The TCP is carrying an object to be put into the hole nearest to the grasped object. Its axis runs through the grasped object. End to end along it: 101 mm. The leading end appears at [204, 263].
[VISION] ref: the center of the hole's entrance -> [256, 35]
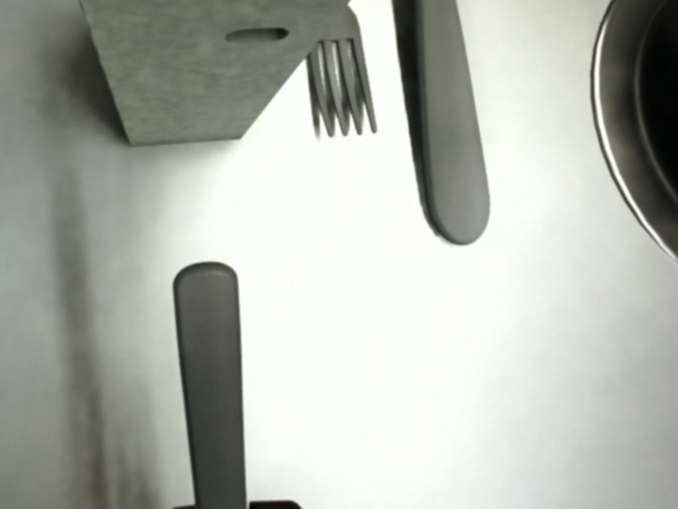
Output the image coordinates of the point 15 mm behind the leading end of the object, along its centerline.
[213, 390]
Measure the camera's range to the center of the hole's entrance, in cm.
6.0 cm
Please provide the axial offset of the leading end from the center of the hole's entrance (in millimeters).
26.1
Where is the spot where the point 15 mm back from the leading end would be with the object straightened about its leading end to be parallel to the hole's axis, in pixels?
[217, 411]
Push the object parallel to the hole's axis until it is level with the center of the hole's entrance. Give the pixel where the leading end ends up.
[183, 30]
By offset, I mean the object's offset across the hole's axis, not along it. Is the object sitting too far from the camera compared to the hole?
No
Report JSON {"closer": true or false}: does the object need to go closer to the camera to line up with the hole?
{"closer": false}
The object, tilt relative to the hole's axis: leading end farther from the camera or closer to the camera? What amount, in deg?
17 degrees closer
